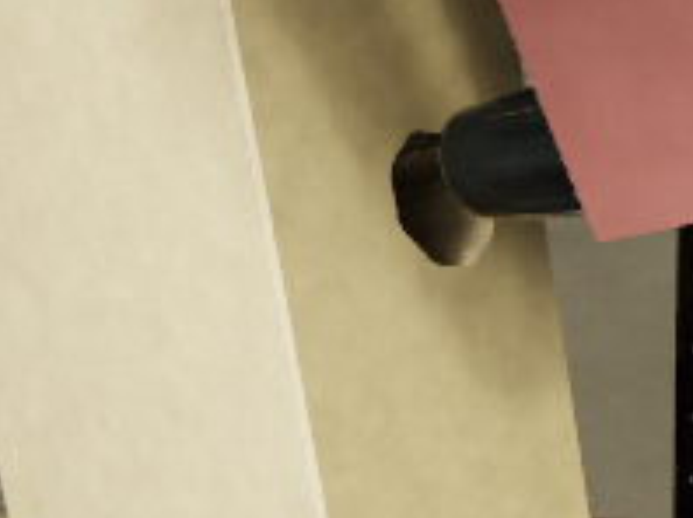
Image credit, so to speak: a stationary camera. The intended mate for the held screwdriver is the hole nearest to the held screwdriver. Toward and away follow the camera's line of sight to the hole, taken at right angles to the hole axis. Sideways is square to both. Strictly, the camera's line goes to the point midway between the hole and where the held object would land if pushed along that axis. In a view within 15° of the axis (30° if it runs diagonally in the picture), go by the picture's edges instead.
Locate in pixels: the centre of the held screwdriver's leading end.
(461, 165)

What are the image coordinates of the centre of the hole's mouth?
(444, 199)

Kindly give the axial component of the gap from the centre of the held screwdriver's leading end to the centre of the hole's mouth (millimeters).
4 mm

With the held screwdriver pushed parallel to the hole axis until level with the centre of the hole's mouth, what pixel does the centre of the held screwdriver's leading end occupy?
(435, 173)

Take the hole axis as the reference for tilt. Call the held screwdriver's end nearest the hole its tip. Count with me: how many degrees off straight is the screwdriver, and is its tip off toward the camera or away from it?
8 degrees, toward the camera.

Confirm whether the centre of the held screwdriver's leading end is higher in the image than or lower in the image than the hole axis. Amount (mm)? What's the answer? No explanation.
higher, 2 mm

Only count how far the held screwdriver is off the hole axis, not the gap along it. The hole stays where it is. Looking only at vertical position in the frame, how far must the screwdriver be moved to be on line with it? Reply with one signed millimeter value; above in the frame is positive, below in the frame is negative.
-2 mm
